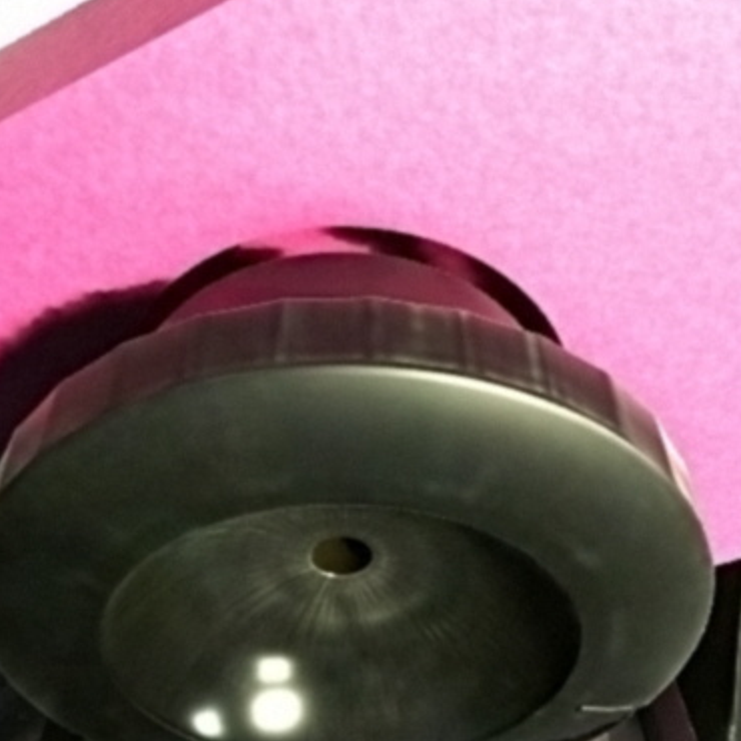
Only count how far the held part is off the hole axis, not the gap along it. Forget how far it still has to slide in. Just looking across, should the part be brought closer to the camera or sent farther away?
farther away
